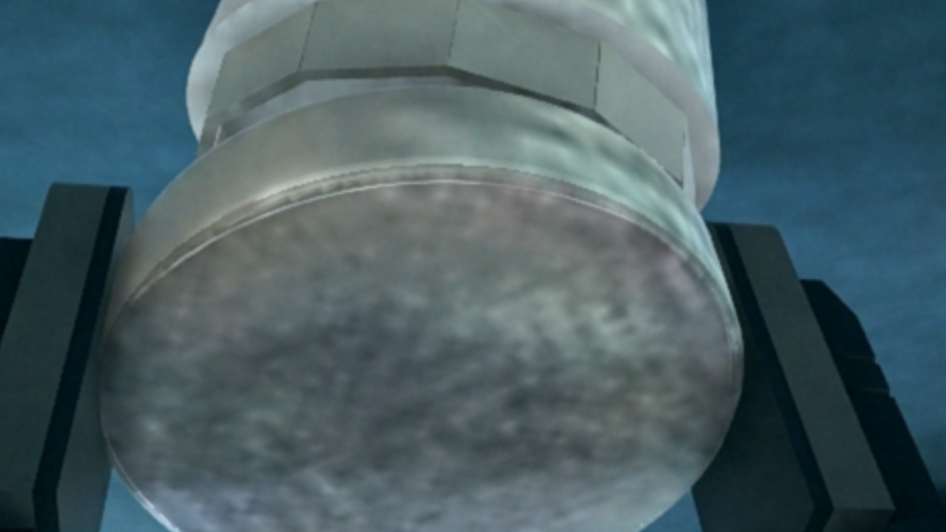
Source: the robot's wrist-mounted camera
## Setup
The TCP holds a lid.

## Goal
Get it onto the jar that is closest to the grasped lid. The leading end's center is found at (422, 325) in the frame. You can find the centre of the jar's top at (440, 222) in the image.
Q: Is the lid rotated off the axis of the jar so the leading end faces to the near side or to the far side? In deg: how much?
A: 19° to the far side
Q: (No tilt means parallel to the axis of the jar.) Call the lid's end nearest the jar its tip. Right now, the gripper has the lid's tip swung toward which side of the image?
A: Left
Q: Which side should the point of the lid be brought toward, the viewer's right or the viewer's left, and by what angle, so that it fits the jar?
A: The viewer's right, 9°
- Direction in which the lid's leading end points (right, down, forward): [-0.09, -0.63, 0.77]
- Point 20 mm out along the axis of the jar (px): (409, 410)
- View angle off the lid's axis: 46°
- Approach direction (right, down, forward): [0.11, -0.83, 0.54]
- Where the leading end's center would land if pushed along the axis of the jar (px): (439, 223)
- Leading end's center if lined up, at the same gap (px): (423, 324)
